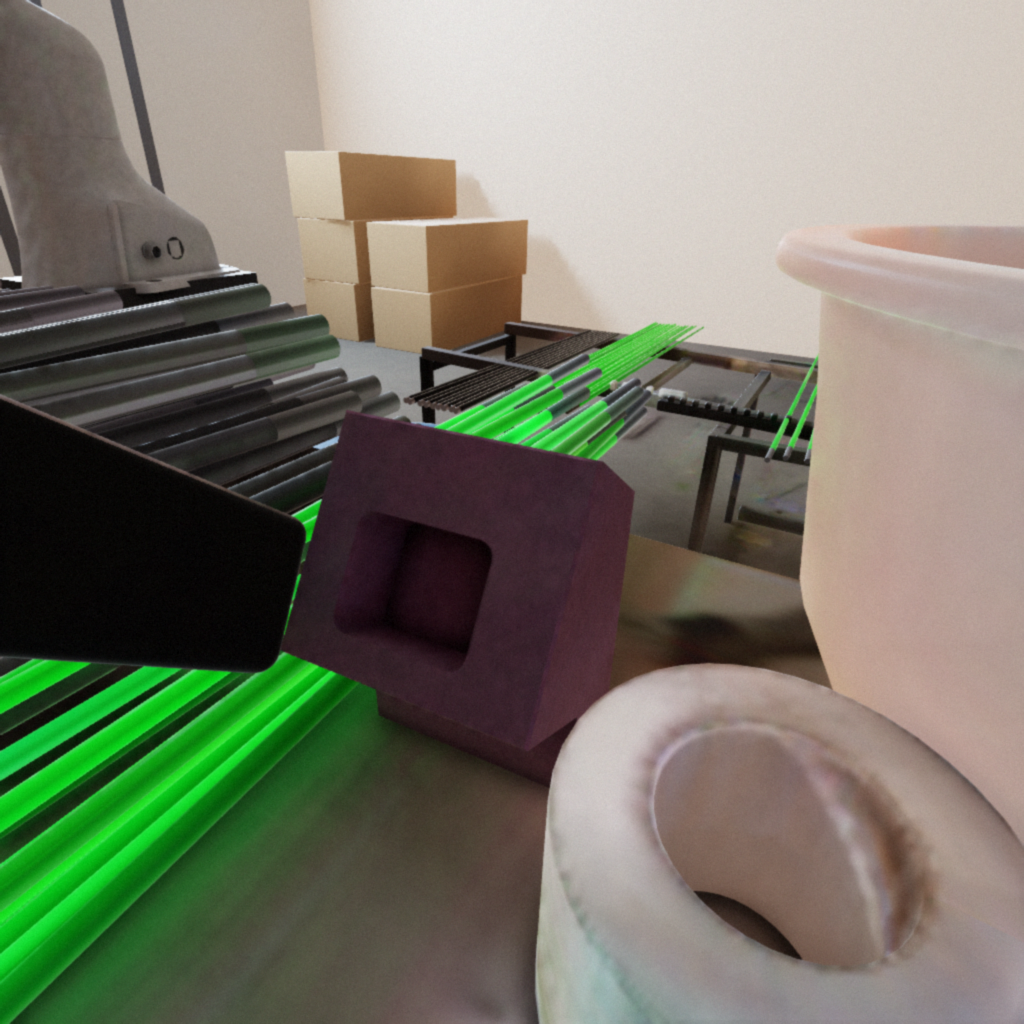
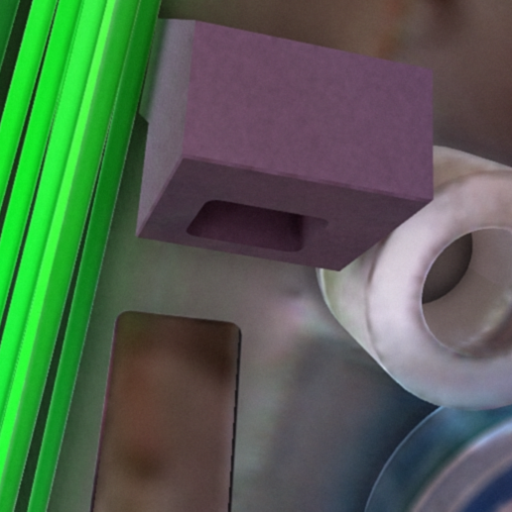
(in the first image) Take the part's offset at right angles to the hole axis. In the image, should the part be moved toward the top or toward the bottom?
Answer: Top
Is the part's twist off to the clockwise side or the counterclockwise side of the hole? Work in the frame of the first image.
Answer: counterclockwise
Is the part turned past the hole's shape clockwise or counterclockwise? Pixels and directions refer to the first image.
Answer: counterclockwise
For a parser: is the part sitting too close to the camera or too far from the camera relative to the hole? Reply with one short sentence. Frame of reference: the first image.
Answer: It is too far from the camera.
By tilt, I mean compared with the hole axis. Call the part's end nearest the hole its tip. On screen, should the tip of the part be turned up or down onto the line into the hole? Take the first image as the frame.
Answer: up
